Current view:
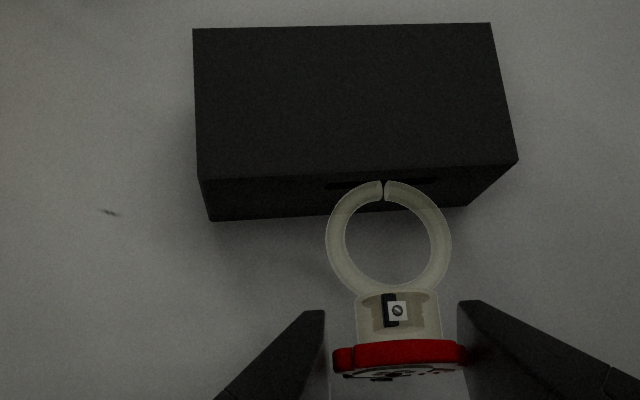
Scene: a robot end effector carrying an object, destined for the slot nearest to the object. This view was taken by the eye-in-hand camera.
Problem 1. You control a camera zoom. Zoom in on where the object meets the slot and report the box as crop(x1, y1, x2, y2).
crop(210, 20, 590, 400)
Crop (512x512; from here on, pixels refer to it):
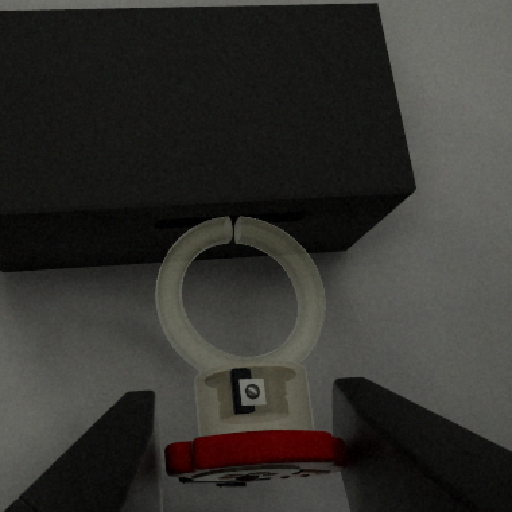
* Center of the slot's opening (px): x=232, y=220
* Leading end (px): x=232, y=219
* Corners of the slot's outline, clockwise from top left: x=157, y=219, x=310, y=210, x=302, y=220, x=153, y=229
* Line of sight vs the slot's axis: 72°
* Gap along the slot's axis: 3.1 mm
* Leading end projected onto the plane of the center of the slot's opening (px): x=229, y=198
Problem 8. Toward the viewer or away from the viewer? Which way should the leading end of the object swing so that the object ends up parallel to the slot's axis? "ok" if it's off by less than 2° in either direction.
Toward
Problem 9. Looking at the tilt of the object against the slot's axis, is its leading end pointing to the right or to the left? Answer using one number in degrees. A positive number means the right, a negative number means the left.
1
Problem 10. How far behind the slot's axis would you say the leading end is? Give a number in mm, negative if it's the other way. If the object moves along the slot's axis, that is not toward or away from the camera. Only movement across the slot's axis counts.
-9.8
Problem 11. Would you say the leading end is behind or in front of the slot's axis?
In front
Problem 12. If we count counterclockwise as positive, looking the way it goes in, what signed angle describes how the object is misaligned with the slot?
-3°
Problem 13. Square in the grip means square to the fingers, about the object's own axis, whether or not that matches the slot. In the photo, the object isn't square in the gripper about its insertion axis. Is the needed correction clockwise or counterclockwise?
Counterclockwise
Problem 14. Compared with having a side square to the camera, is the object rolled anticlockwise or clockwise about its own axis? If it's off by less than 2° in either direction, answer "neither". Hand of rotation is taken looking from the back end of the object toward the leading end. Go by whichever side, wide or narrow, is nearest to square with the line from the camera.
Clockwise
